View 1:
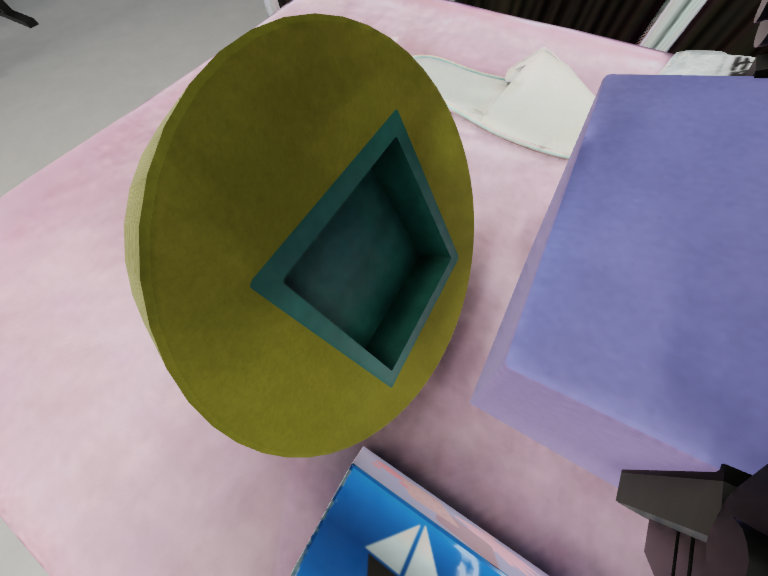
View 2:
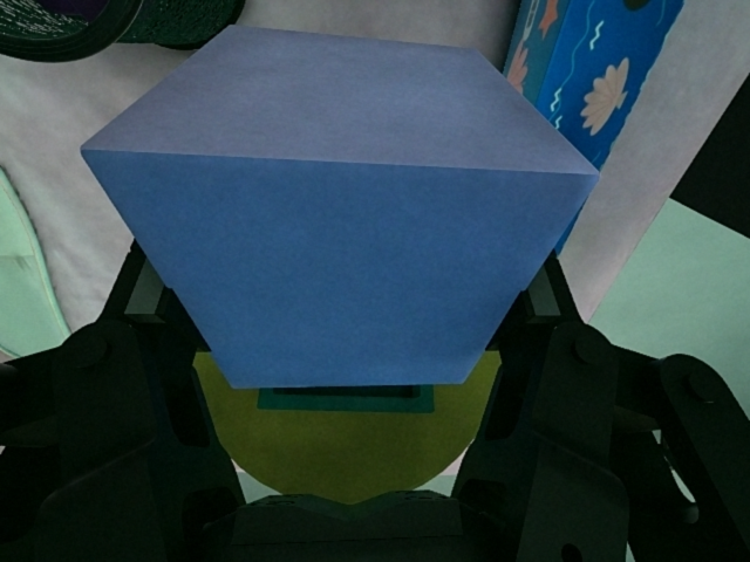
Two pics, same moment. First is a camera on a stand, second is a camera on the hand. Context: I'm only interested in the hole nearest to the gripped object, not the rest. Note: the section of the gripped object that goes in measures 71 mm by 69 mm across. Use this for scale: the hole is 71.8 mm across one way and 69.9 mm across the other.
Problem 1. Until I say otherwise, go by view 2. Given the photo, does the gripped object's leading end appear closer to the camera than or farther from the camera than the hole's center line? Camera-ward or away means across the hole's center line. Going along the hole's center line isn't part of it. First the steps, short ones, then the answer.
View 2: leading end at (350, 294), hole at (350, 322)
View 1: leading end at (517, 281), hole at (394, 266)
Let g be the gap along the axis, d the offset away from view 2's camera, and s the offset to the right in view 2
s ≈ 0.6 mm
In view 2 it looks 10.0 mm out along the axis: 0.27 g + 0.96 d - 0.01 s = 10.0
In view 1 it looks 36.0 mm out along the axis: 0.77 g + 0.56 d - 0.3 s = 36.0
Solving: g = 49.5 mm, d = -3.5 mm
So: Closer
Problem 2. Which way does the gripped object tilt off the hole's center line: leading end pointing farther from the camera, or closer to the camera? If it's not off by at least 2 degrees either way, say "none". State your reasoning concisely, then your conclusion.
Leading end at (350, 294)
50 mm back along its center line: (348, 170)
If it were straight, that would be at (347, 215)
The difference has a component of 52.1 px farther from the camera
At about 3.4 px/mm, that's 52.1 / 3.4 = 15.3 mm
Its back end leans asin(15.3 / 50) = 18° that way, so its leading end points closer to the camera
So: Closer
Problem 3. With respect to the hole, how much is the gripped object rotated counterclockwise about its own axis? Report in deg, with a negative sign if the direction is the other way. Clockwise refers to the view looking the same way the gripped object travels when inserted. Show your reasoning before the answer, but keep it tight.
Across its leading end, its midline runs from (256, 295) to (442, 294)
Matched to the hole, that would run from (257, 292) to (442, 297)
So it's rolled about 3° counterclockwise
So: 3
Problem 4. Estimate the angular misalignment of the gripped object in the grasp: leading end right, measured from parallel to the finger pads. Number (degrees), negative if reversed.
1
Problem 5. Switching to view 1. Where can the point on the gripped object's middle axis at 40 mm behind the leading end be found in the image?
(704, 336)
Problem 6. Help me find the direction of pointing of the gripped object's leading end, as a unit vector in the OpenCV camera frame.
[-0.85, -0.33, 0.41]
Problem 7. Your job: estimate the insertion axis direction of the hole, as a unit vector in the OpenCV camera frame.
[-0.74, -0.17, 0.65]
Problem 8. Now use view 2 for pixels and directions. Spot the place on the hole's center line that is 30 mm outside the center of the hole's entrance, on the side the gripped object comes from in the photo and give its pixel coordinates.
(349, 303)
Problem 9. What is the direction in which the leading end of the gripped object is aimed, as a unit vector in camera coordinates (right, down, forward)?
[-0.04, 0.66, 0.75]
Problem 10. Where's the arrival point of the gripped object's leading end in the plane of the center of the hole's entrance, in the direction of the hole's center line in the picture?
(352, 329)
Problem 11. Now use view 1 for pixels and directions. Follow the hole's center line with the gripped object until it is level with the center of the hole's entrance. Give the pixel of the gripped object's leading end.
(389, 262)
